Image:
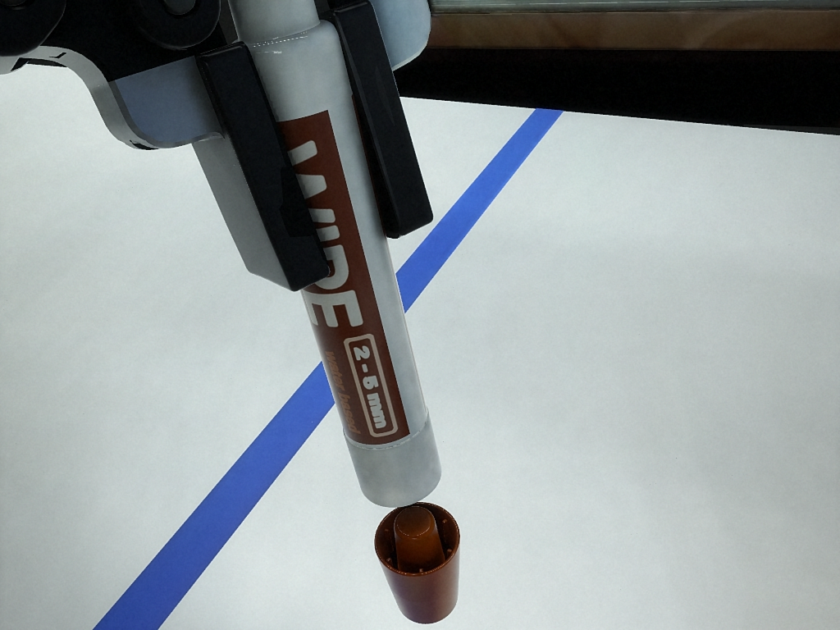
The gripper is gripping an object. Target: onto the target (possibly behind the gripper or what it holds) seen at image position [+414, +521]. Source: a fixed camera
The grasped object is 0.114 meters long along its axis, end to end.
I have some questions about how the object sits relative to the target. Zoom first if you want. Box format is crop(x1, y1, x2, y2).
crop(290, 370, 530, 610)
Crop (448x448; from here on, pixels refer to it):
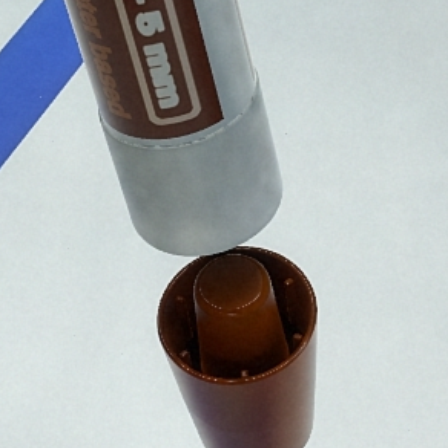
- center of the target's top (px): (231, 282)
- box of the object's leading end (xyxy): [131, 146, 284, 257]
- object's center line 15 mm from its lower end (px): (180, 99)
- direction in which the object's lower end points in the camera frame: [0.19, 0.84, 0.51]
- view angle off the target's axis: 37°
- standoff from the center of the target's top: 5.9 mm
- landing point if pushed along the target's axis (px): (213, 231)
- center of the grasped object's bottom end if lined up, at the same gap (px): (225, 250)

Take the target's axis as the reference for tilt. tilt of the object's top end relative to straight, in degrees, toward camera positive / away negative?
-7°

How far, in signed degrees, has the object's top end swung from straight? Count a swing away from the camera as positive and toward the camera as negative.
+7°

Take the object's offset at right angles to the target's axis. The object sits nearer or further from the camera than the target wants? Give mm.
Further, 7.5 mm.

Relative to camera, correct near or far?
Near

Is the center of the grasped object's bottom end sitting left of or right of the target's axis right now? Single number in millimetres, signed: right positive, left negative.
-0.9

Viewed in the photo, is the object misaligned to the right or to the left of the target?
Left
